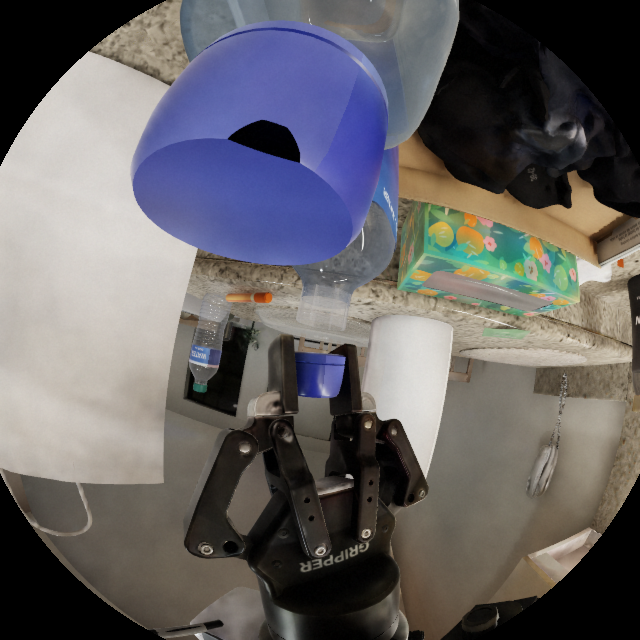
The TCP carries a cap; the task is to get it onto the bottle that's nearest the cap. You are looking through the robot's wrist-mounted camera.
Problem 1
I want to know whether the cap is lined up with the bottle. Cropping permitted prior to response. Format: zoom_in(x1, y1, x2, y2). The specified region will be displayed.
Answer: zoom_in(260, 300, 390, 430)
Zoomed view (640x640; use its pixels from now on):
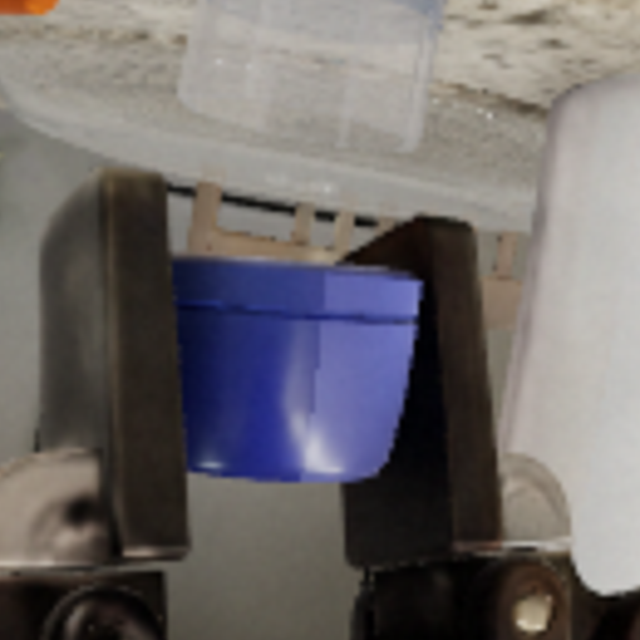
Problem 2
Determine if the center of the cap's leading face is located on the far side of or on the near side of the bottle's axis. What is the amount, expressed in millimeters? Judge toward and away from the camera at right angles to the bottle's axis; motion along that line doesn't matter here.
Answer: Unclear from this view: somewhere between 4.0 mm to the far side and 20.0 mm to the far side. I'd look again from closer, or from another side.
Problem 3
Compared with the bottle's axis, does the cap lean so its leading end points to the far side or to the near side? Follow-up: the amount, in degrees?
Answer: far side, 1 degree
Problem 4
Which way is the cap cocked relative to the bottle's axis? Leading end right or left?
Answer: left
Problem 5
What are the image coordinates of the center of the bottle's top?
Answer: x=299, y=124
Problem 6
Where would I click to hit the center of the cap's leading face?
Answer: x=273, y=263
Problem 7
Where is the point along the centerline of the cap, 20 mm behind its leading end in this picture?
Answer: x=260, y=448
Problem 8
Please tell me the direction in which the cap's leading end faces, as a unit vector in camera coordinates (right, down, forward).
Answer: [0.07, -0.98, 0.17]
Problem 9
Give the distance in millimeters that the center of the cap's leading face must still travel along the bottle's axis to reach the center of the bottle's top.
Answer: 14.2 mm
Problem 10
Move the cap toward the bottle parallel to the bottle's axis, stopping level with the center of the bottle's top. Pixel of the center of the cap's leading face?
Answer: x=298, y=133
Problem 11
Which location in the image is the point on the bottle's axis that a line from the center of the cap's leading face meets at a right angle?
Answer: x=272, y=261
